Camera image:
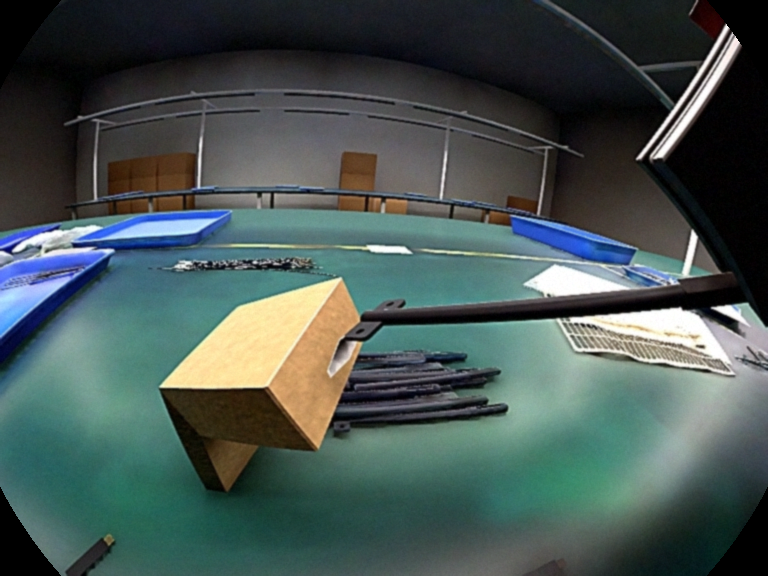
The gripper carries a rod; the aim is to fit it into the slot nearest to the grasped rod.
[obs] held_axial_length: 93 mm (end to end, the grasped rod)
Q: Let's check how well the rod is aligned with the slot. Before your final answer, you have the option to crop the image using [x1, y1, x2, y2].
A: [270, 150, 650, 530]
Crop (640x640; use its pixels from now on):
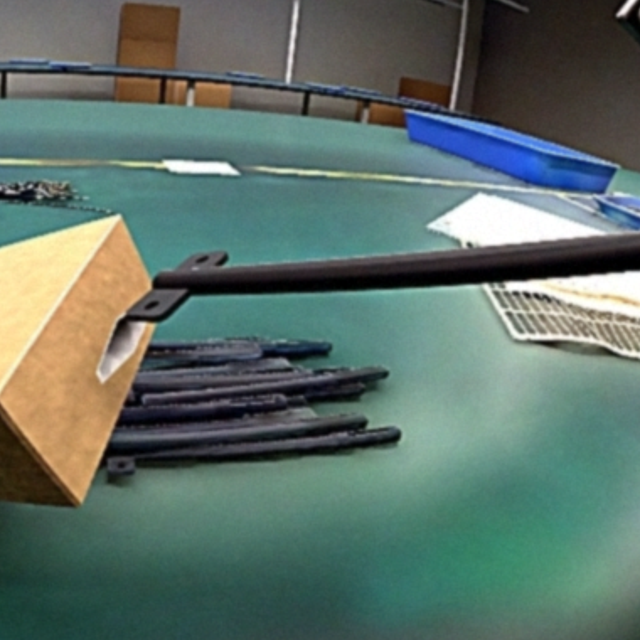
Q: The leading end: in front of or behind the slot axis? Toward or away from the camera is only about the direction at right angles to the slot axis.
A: in front
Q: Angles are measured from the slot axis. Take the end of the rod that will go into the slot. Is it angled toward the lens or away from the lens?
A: Away from the lens
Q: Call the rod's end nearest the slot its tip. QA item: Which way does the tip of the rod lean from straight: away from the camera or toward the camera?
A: The tip leans 19.8° away from the camera.
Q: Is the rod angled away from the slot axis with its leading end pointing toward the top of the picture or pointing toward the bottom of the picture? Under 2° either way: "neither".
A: up
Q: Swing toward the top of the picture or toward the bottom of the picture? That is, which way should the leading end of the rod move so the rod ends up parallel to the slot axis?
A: down
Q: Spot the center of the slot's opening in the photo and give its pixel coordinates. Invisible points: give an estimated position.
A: (125, 335)
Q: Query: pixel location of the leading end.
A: (160, 283)
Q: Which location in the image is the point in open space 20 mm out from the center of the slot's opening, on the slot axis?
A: (243, 315)
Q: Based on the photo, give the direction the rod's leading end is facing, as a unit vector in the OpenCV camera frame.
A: [-0.76, 0.09, 0.64]
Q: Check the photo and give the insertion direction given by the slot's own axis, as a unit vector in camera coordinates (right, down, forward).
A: [-0.92, 0.22, 0.33]
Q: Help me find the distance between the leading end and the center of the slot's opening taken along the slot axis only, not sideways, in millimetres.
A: 9.2
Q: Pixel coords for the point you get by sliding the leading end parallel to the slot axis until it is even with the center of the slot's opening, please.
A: (108, 294)
